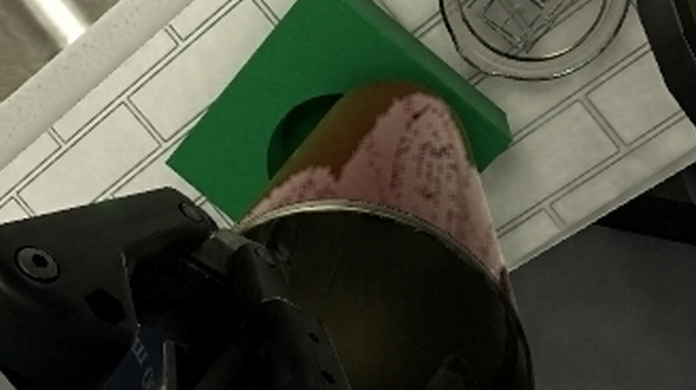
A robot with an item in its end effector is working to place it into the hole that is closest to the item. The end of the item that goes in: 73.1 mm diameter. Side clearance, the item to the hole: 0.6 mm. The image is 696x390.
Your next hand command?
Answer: Move the item 21.3 mm left and 19.6 mm away from the camera. Then slide it straight in.
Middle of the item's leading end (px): (393, 151)
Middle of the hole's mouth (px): (341, 167)
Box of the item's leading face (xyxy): [319, 78, 469, 221]
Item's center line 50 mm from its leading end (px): (382, 201)
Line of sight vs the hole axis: 27°
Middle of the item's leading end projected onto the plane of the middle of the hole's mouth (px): (394, 144)
